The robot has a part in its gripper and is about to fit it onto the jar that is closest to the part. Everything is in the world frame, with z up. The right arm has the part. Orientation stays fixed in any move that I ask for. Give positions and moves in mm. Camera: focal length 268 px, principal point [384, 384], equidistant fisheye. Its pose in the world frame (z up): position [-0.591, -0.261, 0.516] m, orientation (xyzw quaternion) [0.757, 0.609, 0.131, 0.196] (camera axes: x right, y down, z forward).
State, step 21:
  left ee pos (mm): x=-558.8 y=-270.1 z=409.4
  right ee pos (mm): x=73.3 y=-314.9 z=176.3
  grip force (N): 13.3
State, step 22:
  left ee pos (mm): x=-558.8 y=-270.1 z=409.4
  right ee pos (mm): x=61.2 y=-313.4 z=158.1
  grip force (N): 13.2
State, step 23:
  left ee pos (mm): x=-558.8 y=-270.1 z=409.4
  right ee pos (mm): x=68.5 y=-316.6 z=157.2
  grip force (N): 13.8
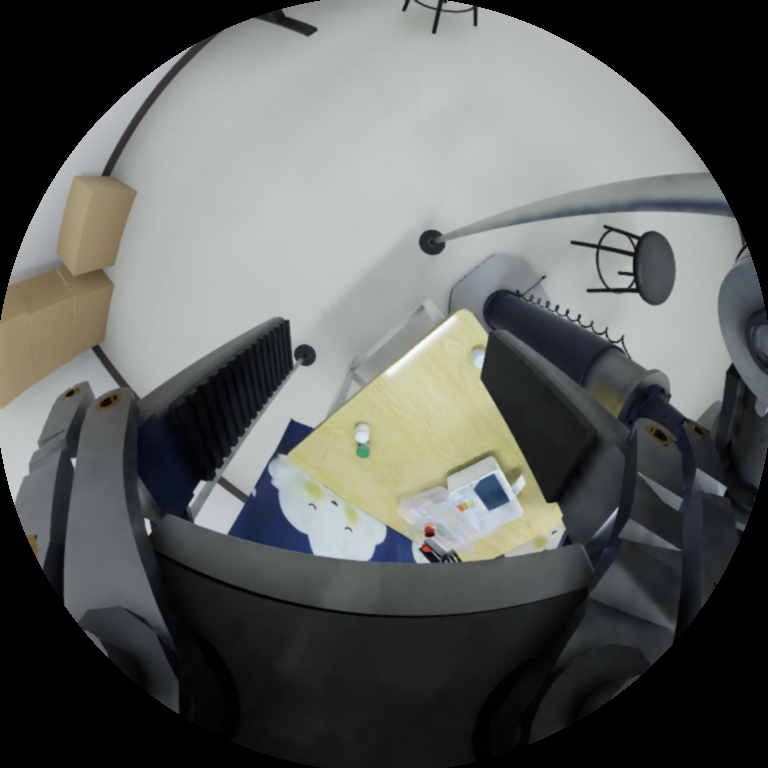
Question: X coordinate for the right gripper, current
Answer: 68.5 mm
